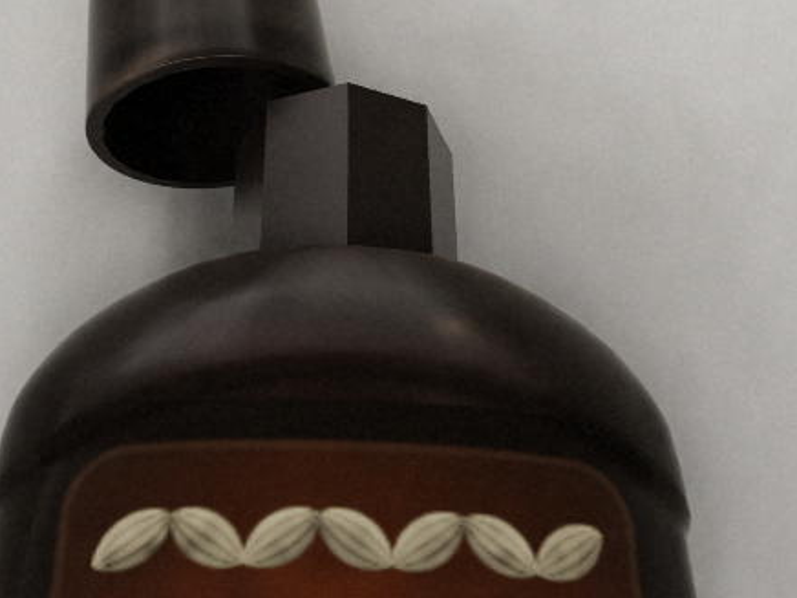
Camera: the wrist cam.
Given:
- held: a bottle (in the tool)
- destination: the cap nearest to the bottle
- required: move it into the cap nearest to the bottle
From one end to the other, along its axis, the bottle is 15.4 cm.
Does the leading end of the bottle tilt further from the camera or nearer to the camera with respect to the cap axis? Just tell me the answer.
further
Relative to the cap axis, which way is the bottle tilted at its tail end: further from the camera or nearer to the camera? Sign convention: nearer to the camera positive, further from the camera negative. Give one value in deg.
+8
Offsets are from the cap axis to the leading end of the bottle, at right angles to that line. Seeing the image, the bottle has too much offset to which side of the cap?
The right
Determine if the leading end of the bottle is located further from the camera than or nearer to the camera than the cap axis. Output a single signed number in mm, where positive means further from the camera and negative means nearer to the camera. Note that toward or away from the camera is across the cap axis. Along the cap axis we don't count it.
0
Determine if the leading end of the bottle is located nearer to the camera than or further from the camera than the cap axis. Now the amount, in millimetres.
0 mm
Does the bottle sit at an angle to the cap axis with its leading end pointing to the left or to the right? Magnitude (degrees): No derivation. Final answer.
7° right
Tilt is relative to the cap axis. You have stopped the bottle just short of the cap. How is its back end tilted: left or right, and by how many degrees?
Left, 7°
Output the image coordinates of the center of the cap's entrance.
(215, 128)
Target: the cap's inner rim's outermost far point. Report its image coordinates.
(225, 180)
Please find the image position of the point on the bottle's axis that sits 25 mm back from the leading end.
(343, 331)
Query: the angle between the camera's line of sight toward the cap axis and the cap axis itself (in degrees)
59
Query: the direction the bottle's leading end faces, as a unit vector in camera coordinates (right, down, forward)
[0.00, -0.82, 0.58]
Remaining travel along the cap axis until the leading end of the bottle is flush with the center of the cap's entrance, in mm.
5 mm
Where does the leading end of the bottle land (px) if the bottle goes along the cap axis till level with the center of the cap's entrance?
(339, 114)
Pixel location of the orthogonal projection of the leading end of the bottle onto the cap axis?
(218, 165)
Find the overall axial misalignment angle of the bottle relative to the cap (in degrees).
11
